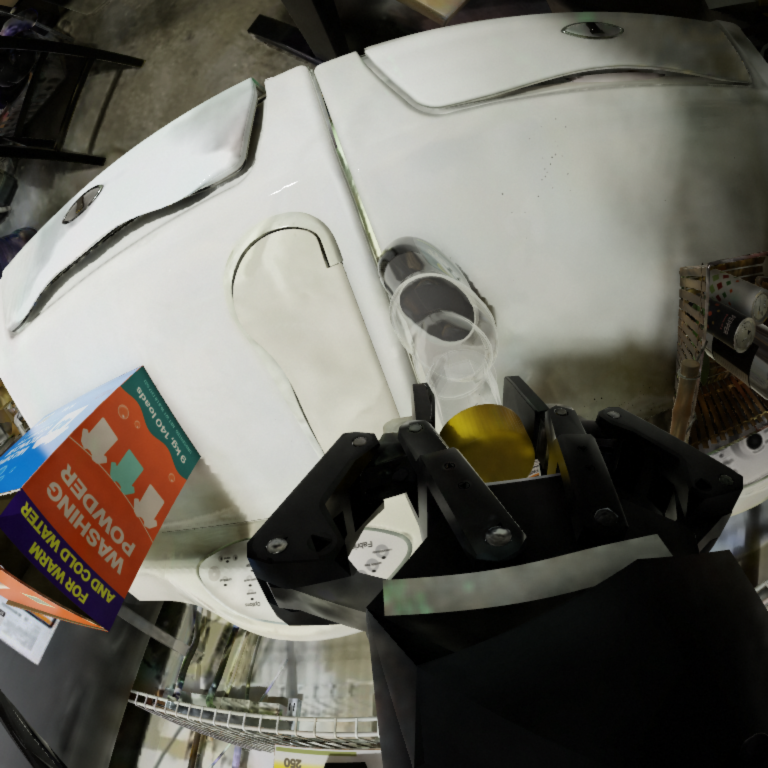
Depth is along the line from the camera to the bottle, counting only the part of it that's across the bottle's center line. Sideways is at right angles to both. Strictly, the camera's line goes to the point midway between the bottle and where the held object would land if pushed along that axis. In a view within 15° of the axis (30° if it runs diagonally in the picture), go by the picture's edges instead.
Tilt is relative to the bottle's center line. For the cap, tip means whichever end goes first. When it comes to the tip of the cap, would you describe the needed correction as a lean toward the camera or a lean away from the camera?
Away

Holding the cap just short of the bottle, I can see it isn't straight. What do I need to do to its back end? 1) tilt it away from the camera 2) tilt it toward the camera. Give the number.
2

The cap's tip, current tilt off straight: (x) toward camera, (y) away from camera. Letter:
x

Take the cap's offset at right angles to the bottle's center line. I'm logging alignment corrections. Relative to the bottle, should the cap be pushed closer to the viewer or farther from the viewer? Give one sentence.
It should be pushed closer to the viewer.
